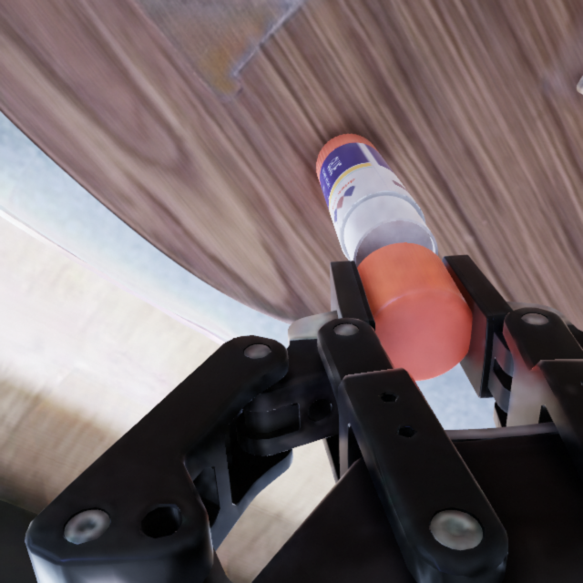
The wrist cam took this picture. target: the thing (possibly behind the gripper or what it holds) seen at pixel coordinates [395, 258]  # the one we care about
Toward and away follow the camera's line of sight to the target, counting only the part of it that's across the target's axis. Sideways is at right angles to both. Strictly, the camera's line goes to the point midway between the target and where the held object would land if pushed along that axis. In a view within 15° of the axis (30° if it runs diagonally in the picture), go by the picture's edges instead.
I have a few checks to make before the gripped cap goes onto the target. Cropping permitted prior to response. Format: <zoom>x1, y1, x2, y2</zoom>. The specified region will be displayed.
<zoom>260, 160, 490, 390</zoom>
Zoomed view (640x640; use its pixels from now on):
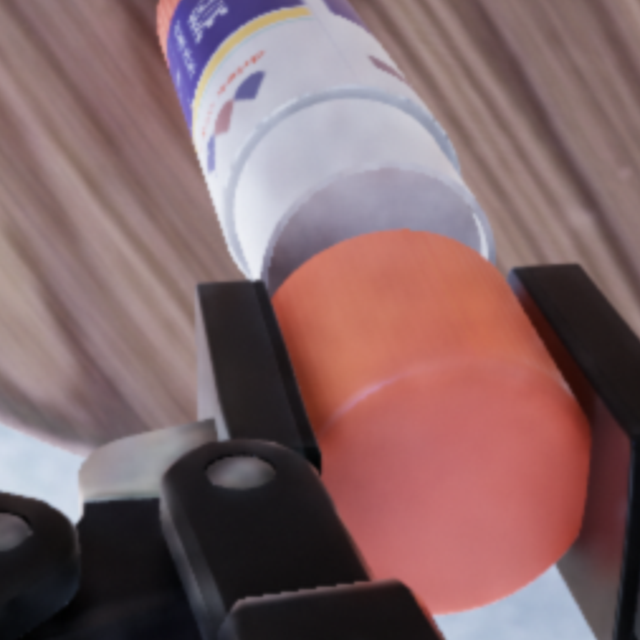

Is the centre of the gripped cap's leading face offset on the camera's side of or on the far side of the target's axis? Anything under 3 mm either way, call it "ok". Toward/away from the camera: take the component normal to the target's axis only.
Far side

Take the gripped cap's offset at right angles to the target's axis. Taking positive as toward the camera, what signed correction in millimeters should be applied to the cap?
+5.2 mm

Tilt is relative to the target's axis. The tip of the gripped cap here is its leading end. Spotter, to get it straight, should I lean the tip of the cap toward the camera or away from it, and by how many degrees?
Away from the camera, 2°
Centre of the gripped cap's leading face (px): x=386, y=353
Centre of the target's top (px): x=378, y=273
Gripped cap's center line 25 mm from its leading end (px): x=447, y=493
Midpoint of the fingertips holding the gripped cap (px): x=384, y=363
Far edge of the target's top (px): x=424, y=366
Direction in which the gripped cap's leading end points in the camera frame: [-0.06, -0.48, 0.87]
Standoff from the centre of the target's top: 6.2 mm
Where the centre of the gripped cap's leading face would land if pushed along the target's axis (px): x=373, y=326
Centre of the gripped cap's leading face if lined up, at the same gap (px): x=391, y=298
